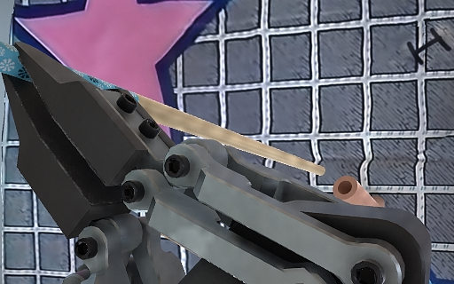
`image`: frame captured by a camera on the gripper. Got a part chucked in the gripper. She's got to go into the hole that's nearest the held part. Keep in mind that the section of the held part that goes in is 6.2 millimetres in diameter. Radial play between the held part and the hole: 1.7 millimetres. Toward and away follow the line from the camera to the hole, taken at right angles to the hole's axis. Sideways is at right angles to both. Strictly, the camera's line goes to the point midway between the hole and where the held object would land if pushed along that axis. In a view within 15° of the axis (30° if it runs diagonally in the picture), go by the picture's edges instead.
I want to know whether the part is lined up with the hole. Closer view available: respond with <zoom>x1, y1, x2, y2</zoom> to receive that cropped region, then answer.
<zoom>280, 120, 380, 220</zoom>
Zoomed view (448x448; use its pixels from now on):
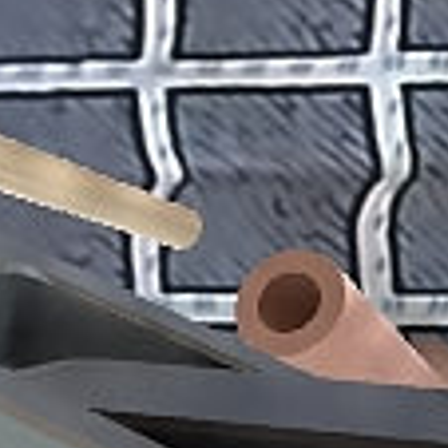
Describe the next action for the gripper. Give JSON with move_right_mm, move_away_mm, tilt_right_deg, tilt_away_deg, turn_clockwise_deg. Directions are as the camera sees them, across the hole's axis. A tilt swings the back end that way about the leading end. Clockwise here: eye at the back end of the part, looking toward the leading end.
{"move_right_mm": 3.0, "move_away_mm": -7.8, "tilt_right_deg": 12, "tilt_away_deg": 12, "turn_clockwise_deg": 0}
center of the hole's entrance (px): [288, 302]
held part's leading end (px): [186, 229]
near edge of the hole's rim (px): [309, 322]
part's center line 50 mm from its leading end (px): [2, 164]
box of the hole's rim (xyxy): [257, 272, 320, 332]
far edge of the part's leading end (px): [172, 216]
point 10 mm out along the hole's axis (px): [259, 272]
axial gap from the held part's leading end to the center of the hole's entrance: 19 mm
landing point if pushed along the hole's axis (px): [242, 284]
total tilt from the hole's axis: 17 degrees
